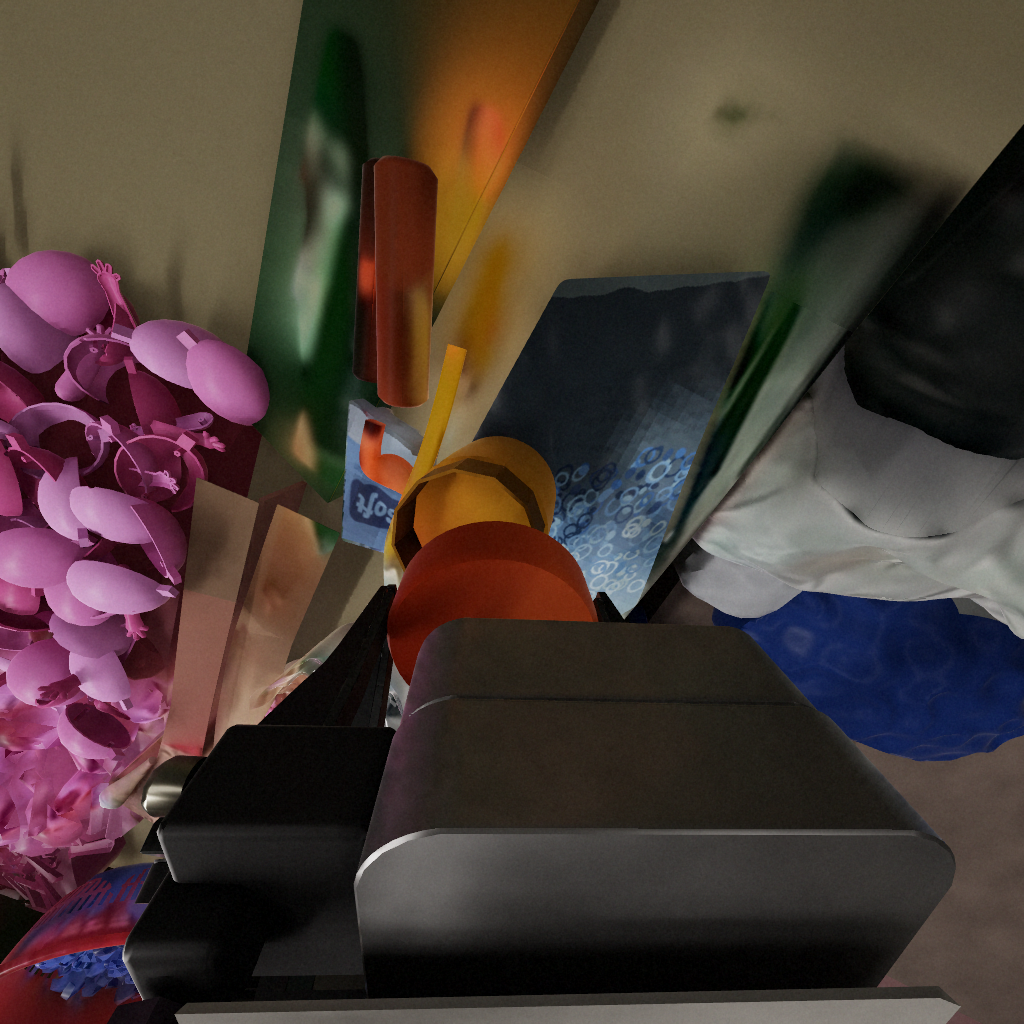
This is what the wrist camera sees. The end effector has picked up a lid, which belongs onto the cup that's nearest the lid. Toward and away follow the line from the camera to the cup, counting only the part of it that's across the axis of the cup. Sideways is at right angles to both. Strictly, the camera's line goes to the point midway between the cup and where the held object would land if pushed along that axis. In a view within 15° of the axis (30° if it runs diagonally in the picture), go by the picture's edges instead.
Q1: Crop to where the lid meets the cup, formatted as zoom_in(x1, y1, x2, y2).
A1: zoom_in(290, 360, 650, 720)
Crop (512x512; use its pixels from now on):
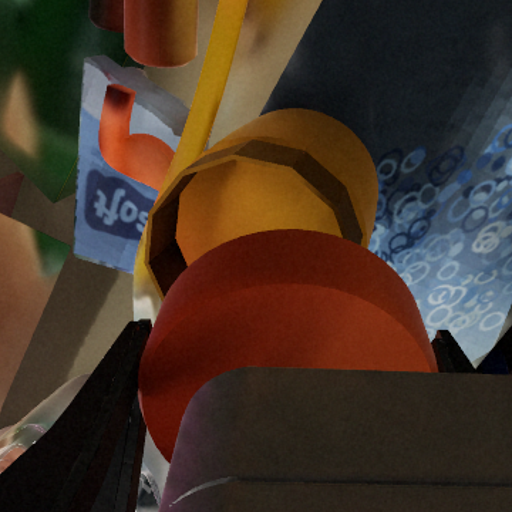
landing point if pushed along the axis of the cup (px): (303, 313)
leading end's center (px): (290, 346)
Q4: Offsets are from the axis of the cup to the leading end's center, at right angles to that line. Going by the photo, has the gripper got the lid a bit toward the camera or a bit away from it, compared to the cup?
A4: A bit away from the camera, 6.5 mm.
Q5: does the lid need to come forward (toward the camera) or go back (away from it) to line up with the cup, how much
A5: forward, 6.5 mm
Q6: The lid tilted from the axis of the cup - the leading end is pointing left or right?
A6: left
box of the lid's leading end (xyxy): [155, 226, 421, 446]
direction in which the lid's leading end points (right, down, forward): [-0.03, -0.41, 0.91]
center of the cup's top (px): (246, 261)
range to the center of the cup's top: 17.2 cm
